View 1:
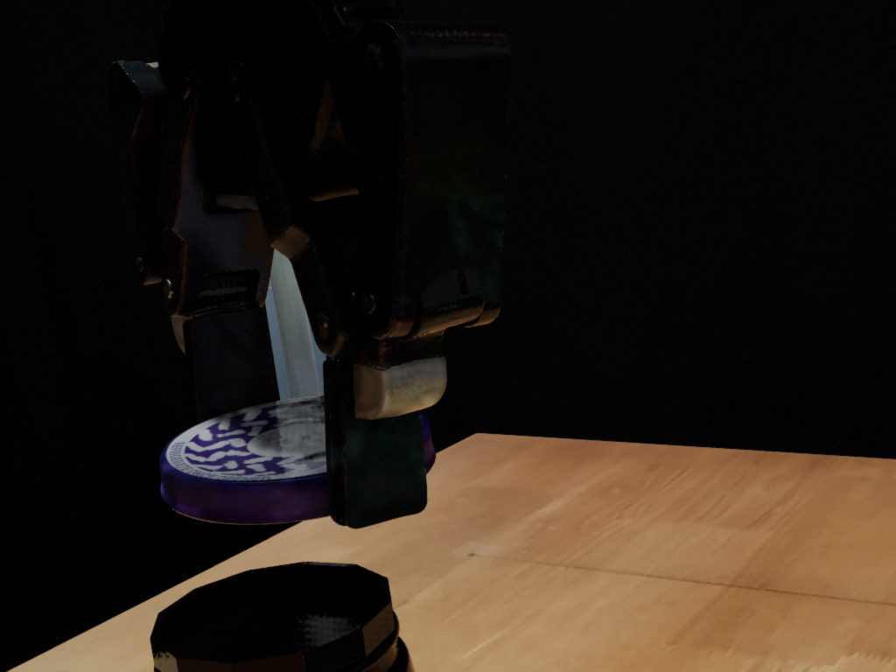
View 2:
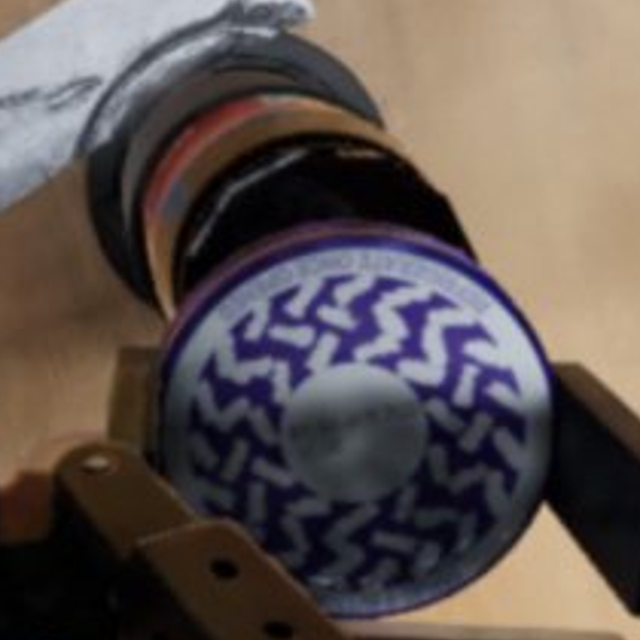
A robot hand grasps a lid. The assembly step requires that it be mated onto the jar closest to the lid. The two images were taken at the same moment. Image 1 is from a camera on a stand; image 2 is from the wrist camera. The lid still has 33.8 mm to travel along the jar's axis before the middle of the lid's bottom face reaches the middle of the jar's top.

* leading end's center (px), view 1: [300, 470]
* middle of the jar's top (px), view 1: [272, 607]
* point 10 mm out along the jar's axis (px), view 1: [267, 569]
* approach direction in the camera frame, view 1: [0.12, 0.98, 0.18]
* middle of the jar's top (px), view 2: [334, 298]
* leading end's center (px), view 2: [344, 413]
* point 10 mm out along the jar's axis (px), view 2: [346, 313]
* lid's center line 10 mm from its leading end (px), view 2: [355, 438]
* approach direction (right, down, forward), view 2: [-0.01, -0.17, 0.98]
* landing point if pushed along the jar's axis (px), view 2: [304, 345]
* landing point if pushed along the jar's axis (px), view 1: [318, 599]

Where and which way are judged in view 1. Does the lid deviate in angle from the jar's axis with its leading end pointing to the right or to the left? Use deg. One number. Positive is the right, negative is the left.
-1

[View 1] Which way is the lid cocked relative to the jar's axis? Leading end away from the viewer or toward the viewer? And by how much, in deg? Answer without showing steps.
away, 4 degrees

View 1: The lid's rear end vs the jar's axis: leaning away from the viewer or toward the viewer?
toward
